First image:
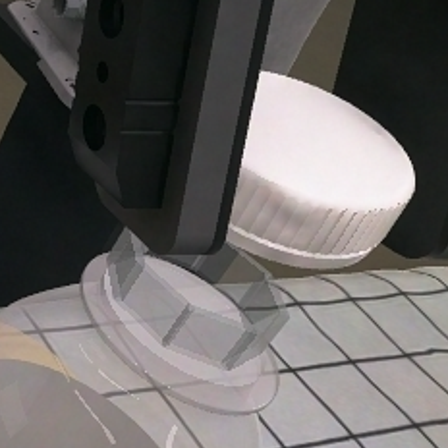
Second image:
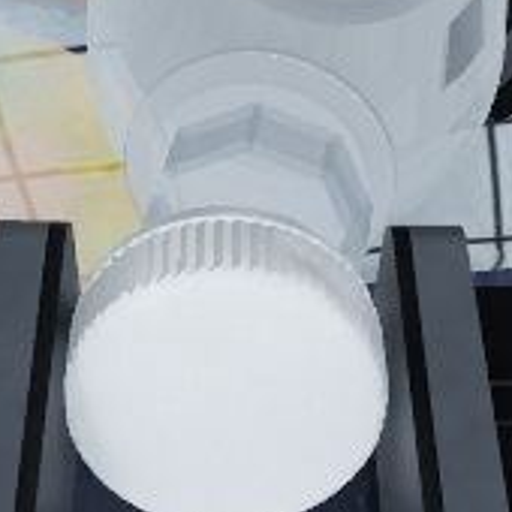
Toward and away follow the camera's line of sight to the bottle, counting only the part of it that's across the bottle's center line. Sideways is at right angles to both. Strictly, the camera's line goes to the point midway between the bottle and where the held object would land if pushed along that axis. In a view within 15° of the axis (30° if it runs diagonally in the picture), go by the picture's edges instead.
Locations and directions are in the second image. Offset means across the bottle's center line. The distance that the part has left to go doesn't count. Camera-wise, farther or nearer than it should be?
Farther

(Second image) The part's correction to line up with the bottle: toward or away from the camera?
Toward

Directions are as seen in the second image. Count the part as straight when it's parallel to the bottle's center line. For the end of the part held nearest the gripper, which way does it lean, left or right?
right

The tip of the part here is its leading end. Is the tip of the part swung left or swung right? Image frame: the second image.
It's swung left.

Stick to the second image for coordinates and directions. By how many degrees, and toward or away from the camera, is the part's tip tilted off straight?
6 degrees, away from the camera.

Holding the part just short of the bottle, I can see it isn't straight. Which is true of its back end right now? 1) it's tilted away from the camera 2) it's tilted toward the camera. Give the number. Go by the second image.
2

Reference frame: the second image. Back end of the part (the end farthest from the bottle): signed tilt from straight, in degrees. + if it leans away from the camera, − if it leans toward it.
-6°
